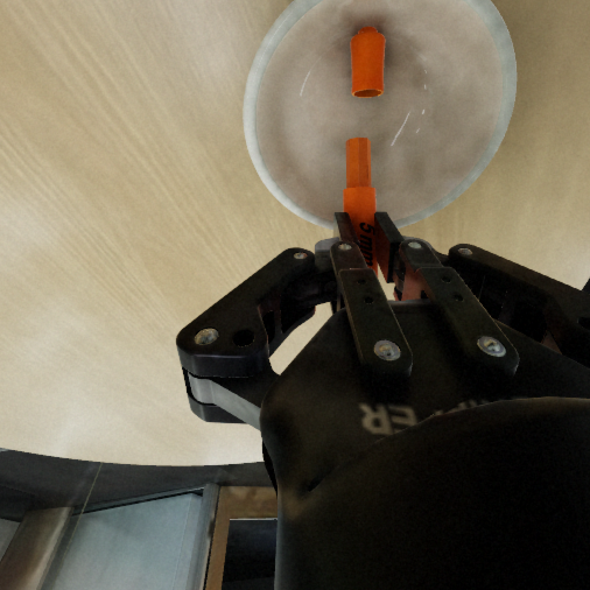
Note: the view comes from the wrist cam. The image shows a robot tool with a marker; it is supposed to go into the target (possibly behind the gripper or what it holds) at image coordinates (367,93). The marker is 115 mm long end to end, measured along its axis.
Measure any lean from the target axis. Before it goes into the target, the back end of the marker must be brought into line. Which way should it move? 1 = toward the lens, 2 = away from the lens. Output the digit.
2

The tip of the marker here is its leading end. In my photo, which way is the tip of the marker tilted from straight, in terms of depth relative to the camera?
Away from the camera

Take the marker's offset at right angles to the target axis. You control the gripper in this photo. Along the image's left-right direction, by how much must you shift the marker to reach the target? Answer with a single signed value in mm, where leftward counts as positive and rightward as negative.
-5.3 mm

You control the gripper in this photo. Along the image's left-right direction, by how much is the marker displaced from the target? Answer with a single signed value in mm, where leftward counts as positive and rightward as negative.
+5.3 mm

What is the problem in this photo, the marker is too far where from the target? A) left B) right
A
